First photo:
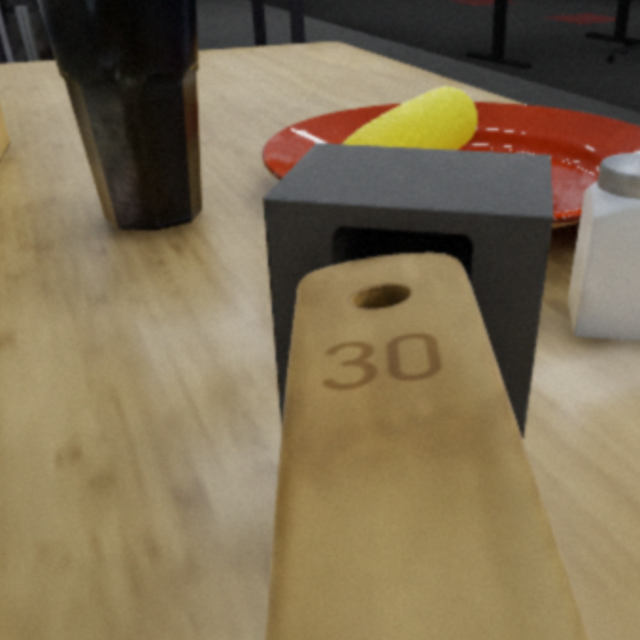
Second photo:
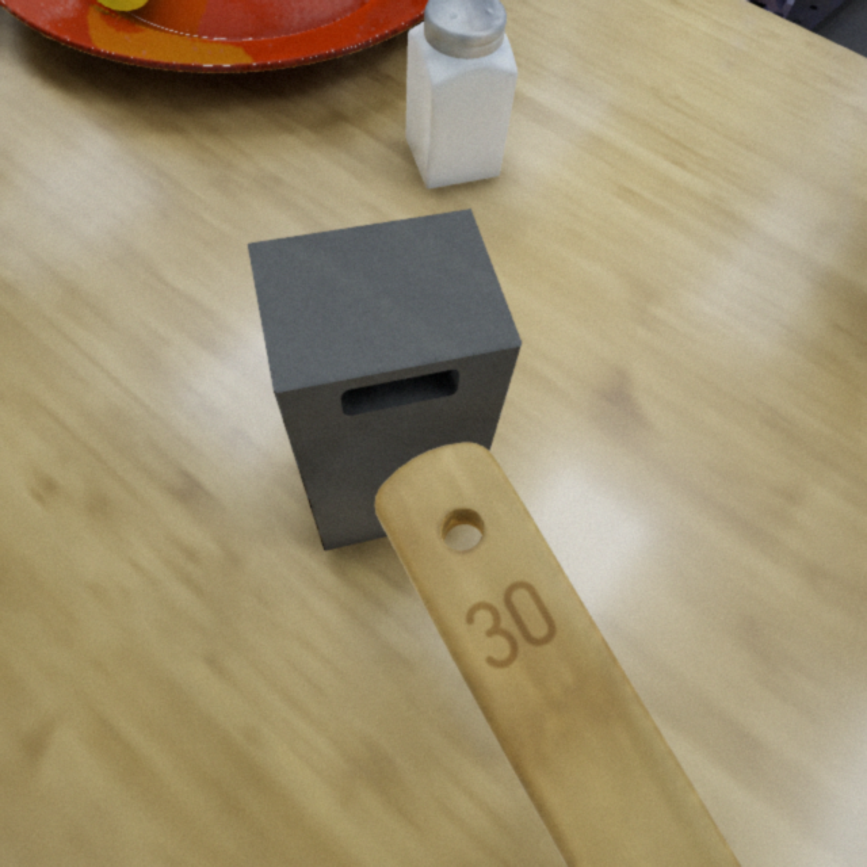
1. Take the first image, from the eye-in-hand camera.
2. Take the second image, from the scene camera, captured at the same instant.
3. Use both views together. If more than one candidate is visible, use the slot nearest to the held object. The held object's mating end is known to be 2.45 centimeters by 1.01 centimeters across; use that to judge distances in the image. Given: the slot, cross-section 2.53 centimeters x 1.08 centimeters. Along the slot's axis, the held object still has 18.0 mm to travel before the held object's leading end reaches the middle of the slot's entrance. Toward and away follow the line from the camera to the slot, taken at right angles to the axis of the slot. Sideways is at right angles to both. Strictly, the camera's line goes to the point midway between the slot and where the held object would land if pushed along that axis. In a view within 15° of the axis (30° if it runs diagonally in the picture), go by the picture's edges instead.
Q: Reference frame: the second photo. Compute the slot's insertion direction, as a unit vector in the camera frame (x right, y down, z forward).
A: [-0.25, -0.87, 0.43]
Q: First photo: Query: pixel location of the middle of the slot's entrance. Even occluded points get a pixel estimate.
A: (400, 259)
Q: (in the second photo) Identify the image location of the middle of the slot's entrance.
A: (400, 393)
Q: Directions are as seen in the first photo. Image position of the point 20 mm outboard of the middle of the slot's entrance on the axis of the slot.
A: (380, 309)
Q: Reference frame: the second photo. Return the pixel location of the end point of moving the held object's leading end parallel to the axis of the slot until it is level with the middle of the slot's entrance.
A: (399, 383)
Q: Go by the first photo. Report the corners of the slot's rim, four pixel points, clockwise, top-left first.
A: (331, 225), (474, 235), (469, 292), (332, 281)
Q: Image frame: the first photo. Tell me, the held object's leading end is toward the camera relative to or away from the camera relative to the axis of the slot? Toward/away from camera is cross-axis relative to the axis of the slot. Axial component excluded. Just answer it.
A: toward
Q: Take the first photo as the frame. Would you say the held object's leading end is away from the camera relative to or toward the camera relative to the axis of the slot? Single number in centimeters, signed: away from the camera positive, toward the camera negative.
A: -0.36
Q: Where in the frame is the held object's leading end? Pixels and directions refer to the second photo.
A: (420, 461)
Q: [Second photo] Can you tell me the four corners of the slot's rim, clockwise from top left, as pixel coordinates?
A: (339, 391), (460, 367), (456, 394), (343, 417)
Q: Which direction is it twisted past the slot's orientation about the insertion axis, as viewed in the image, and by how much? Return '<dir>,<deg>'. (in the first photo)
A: counterclockwise,8
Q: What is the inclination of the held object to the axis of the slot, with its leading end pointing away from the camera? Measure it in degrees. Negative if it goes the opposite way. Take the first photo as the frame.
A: 6
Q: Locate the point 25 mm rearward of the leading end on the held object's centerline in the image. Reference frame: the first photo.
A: (389, 358)
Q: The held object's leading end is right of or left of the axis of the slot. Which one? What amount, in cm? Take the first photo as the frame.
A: 0.18 cm left
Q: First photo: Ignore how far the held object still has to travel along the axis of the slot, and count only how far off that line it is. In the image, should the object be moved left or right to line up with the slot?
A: Right
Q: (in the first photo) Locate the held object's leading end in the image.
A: (380, 280)
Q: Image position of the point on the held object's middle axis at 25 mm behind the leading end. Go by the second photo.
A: (484, 574)
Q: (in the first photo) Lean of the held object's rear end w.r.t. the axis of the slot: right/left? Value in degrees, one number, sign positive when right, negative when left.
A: 12
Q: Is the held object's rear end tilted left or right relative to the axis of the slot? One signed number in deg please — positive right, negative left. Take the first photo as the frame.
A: 12
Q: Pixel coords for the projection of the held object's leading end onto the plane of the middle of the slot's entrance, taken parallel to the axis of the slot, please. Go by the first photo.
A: (398, 237)
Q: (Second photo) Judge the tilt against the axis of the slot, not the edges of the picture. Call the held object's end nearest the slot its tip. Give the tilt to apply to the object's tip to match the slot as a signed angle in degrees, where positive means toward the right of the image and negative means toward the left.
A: +13°
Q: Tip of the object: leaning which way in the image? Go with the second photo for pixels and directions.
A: Left
